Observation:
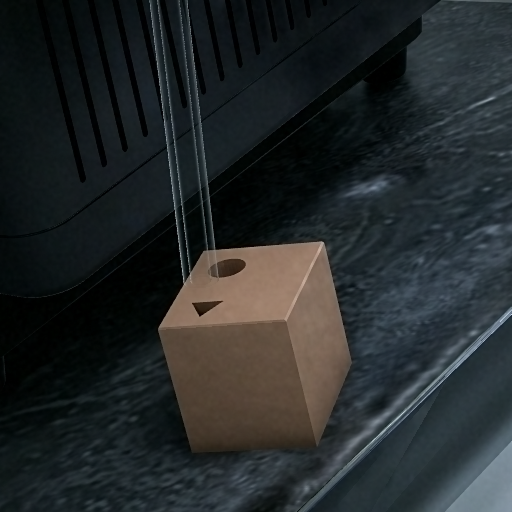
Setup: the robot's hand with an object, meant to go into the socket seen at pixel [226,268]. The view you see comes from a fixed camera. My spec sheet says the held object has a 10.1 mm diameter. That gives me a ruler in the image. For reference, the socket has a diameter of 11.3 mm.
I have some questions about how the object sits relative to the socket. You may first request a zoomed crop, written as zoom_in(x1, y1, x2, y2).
zoom_in(80, 160, 280, 360)
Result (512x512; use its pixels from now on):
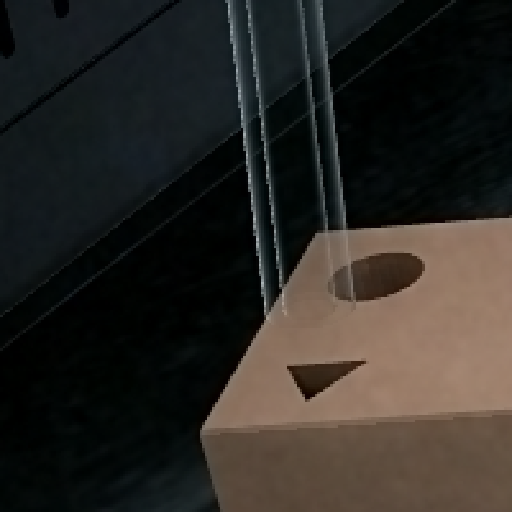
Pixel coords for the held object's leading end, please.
x=310, y=310
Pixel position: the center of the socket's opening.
x=375, y=276
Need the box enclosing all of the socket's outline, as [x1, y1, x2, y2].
[327, 252, 424, 301]
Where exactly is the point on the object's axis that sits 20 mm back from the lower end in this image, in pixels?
x=290, y=145
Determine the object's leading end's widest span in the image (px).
90
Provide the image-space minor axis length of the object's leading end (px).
36
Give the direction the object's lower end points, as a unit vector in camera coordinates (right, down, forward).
[0.10, 0.92, 0.39]
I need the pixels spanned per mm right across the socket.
8.8
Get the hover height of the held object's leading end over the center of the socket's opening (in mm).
1
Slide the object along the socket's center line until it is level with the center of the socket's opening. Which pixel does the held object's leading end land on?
x=312, y=316
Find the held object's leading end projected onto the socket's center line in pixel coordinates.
x=374, y=270
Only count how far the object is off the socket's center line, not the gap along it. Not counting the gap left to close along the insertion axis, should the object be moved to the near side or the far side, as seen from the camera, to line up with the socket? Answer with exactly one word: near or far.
far
